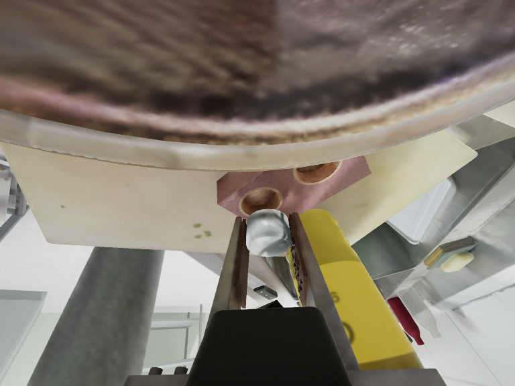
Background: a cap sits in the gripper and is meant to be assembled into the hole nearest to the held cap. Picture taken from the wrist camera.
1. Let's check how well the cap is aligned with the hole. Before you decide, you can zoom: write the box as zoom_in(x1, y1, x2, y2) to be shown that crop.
zoom_in(210, 150, 320, 260)
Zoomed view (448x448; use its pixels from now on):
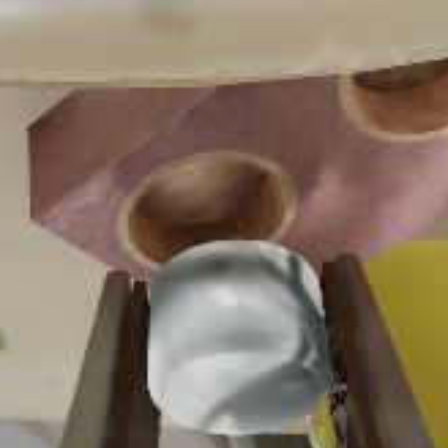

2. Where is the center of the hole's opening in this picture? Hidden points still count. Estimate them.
(208, 218)

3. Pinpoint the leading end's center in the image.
(234, 294)

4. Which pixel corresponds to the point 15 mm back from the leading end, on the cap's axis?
(238, 369)

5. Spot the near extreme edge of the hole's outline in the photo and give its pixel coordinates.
(193, 162)

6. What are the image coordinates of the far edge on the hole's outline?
(220, 265)

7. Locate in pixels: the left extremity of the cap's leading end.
(152, 303)

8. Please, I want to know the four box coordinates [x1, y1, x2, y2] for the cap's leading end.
[150, 239, 318, 340]

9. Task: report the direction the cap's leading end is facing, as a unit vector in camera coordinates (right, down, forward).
[-0.01, -0.71, 0.71]

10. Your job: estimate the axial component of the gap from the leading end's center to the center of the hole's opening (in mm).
16

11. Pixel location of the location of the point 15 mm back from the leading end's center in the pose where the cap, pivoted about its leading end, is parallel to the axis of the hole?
(253, 368)

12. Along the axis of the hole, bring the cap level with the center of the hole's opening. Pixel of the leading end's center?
(216, 227)

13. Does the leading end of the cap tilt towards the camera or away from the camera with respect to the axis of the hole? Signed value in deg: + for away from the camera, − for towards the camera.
2

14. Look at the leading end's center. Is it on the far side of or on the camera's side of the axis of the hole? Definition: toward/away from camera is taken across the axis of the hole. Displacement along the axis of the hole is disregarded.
Far side

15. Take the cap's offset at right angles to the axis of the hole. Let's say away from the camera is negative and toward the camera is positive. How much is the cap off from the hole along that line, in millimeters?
-3 mm

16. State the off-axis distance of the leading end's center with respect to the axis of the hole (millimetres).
3
